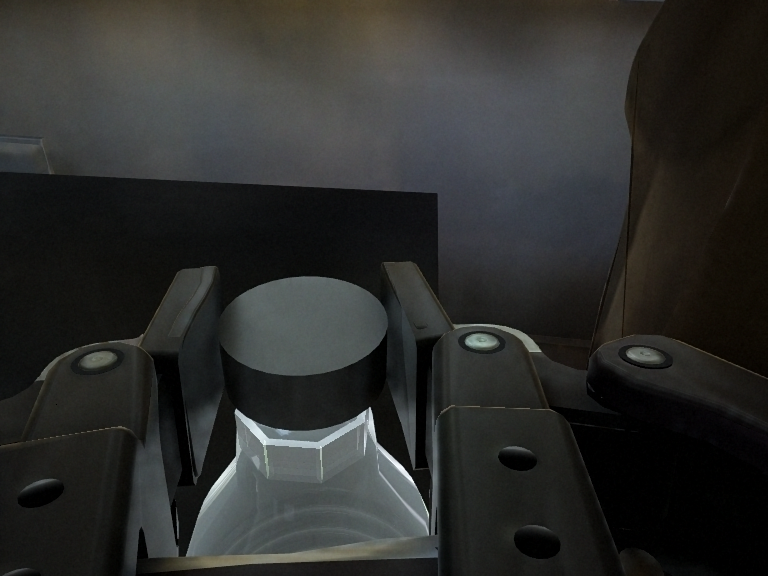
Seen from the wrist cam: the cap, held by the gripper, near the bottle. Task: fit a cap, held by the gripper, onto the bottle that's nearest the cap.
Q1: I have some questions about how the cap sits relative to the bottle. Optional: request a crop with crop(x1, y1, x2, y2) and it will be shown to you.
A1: crop(140, 230, 360, 450)
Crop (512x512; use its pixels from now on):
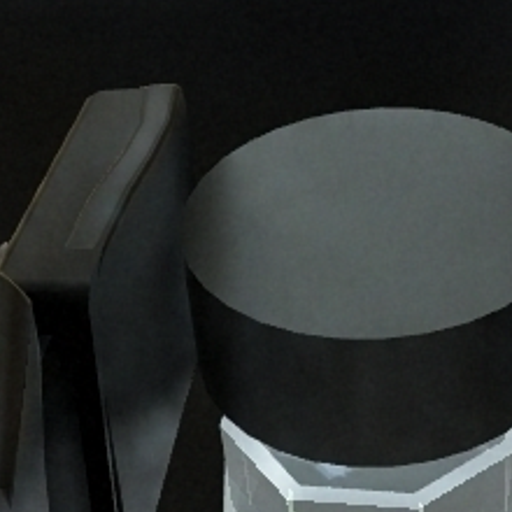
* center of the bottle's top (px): (381, 391)
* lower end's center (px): (388, 332)
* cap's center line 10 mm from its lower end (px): (382, 231)
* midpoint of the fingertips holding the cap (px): (384, 192)
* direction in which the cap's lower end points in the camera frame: [-0.02, 0.84, 0.54]
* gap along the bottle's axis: 1.9 mm
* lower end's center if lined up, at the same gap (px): (380, 374)
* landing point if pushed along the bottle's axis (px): (389, 350)
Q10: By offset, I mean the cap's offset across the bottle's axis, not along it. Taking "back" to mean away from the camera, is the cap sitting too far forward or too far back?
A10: too far back
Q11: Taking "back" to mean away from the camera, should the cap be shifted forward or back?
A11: forward
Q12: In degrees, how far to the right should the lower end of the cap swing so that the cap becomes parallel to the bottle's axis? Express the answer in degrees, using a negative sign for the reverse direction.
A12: 0
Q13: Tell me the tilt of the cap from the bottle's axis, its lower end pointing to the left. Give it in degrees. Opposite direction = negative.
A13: 0
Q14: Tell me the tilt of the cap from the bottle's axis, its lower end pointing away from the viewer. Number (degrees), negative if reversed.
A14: -1
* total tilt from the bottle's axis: 1°
